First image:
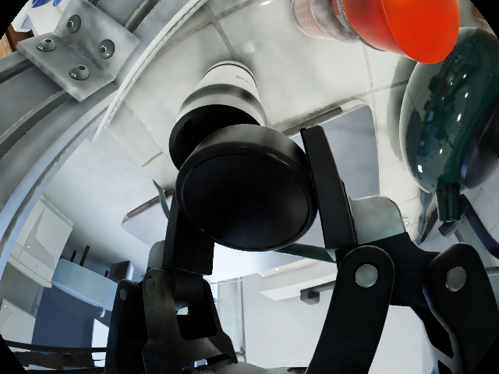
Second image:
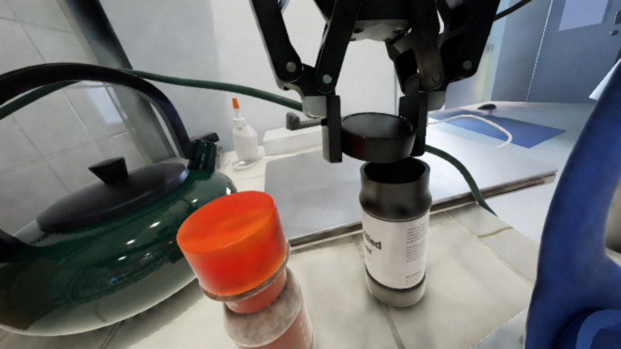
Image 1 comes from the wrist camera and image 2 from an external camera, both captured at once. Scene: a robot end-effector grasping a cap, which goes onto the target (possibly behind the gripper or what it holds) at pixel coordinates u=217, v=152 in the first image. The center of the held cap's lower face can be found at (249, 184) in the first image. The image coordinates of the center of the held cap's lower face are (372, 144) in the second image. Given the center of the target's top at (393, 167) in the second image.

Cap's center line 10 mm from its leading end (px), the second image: (375, 129)
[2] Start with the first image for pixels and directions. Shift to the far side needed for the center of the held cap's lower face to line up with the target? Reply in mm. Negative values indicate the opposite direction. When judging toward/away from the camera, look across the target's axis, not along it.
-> -4
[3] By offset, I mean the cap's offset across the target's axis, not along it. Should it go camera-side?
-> Yes.
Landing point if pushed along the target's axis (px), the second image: (373, 164)
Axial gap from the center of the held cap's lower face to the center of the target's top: 14 mm
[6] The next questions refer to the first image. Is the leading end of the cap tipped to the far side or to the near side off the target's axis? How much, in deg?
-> Far side, 4°
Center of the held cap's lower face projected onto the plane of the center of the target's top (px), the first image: (248, 160)
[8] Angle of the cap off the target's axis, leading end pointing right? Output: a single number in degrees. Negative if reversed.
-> 11
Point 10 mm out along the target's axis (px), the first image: (215, 168)
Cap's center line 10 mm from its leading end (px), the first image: (244, 203)
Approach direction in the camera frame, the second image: [0.16, 0.89, 0.43]
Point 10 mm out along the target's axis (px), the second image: (393, 152)
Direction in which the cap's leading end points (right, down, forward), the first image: [0.15, -0.62, 0.77]
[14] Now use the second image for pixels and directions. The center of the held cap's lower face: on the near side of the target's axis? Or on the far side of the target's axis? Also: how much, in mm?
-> Far side, 5 mm
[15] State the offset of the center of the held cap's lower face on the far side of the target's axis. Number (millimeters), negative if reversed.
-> 5
